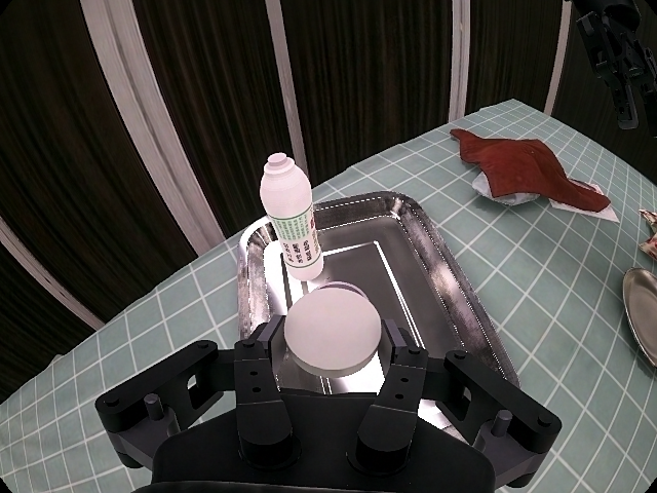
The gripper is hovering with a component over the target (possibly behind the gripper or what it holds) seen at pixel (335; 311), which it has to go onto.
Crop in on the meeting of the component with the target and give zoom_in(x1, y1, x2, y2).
zoom_in(220, 220, 480, 480)
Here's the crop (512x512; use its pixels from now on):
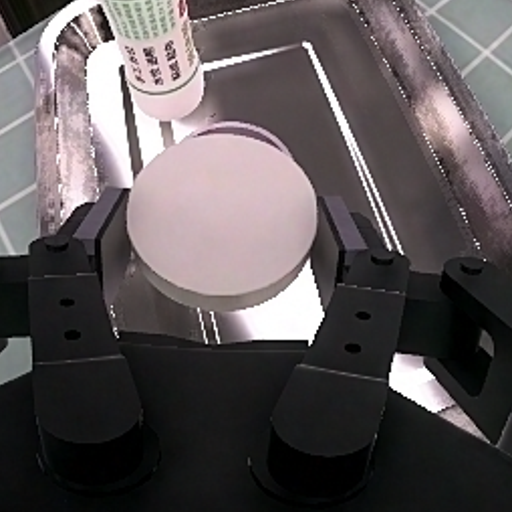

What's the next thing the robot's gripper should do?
Swing the component's back end 7° to the left and 7° toward the viewer, pivoting on its lower end. Move the component 4.4 mm to the right and 19.9 mm away from the viewer. Then slide it straight on.

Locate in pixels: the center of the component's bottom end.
[221, 227]

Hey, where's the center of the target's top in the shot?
[227, 180]

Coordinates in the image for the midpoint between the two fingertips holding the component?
[221, 229]

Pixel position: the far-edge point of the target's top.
[214, 123]

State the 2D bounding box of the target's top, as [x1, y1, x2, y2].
[158, 121, 297, 246]

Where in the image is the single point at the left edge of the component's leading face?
[130, 238]

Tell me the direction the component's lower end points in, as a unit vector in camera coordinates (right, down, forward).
[0.00, 0.75, 0.66]

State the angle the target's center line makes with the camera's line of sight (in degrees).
28°

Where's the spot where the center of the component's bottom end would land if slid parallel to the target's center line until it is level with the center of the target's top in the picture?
[224, 239]

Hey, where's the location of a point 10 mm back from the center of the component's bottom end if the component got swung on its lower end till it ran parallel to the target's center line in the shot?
[218, 213]
